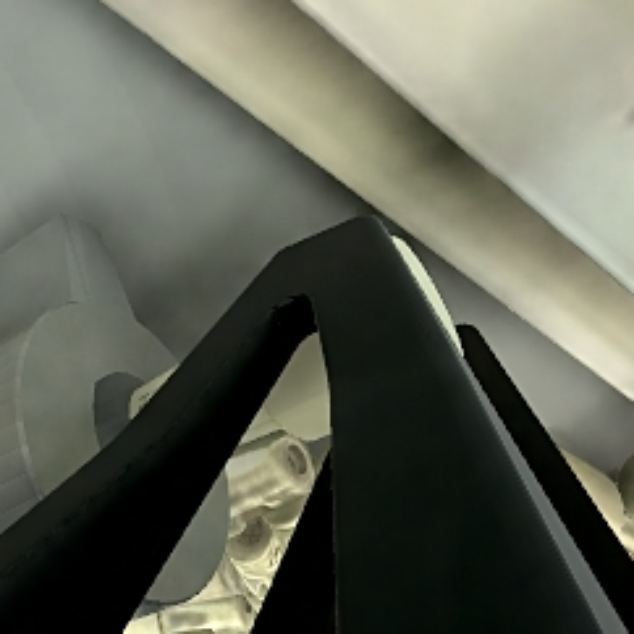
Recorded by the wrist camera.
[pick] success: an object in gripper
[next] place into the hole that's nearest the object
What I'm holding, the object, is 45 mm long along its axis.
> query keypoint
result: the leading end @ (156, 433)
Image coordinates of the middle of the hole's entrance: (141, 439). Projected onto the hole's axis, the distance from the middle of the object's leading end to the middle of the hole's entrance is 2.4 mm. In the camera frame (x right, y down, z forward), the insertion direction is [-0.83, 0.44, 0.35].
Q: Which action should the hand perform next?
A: Swing the object's rear end 3 deg further from the camera, pivoting on its leading end. Then push it straight in.
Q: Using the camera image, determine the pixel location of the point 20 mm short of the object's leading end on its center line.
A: (265, 380)
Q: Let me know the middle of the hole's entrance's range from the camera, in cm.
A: 10.1 cm
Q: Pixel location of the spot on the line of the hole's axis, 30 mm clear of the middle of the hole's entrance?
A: (314, 356)
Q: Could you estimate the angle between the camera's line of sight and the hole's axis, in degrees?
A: 57
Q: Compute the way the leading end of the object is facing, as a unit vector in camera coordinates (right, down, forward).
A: [-0.80, 0.44, 0.41]
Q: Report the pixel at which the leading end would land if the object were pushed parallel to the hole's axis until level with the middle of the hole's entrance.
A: (143, 439)
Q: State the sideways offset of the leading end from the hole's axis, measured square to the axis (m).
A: 0.0005
